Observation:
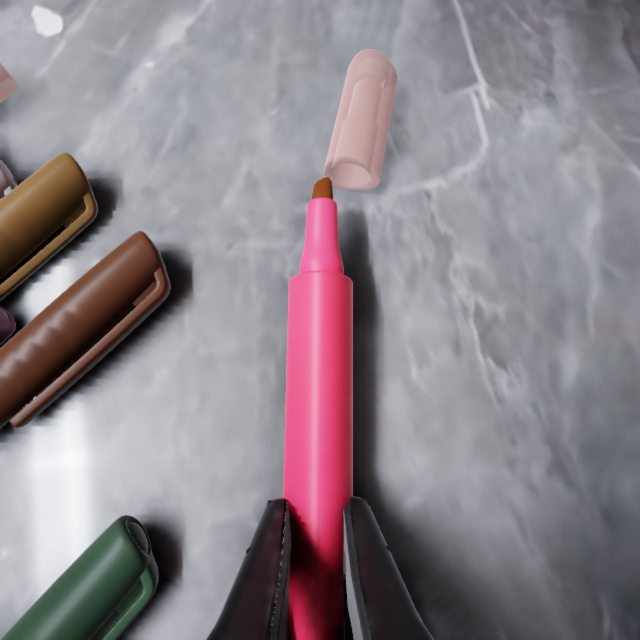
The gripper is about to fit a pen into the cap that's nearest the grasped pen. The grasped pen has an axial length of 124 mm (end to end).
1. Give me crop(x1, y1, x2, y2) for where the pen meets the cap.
crop(200, 60, 460, 320)
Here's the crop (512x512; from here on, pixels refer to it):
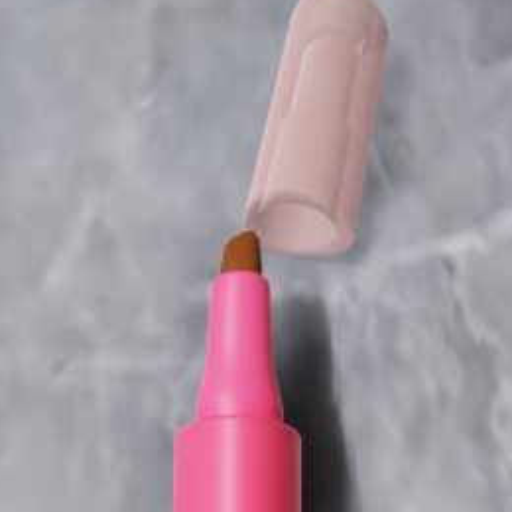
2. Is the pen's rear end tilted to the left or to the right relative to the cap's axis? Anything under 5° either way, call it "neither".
Right
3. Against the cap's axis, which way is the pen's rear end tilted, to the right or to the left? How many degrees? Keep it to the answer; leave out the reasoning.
11° right
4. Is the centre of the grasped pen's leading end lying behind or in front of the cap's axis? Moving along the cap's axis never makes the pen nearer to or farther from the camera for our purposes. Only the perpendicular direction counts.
In front
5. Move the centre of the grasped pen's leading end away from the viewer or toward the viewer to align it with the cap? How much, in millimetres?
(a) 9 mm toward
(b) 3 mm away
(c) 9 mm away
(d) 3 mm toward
c
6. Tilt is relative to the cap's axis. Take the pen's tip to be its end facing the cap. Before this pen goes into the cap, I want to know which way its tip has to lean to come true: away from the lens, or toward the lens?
Away from the lens
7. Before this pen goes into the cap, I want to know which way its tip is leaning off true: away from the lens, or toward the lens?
Toward the lens
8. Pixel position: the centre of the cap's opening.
(295, 228)
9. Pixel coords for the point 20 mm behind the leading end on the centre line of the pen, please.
(243, 381)
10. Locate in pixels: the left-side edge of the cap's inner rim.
(257, 219)
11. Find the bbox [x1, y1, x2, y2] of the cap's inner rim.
[257, 204, 333, 250]
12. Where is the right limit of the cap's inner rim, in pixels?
(333, 236)
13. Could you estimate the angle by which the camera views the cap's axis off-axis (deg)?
57
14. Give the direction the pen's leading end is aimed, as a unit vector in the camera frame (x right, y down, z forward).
[0.01, -0.98, 0.18]
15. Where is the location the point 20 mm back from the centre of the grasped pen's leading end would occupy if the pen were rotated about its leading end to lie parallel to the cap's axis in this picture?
(212, 373)
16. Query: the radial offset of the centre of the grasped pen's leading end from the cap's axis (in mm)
11
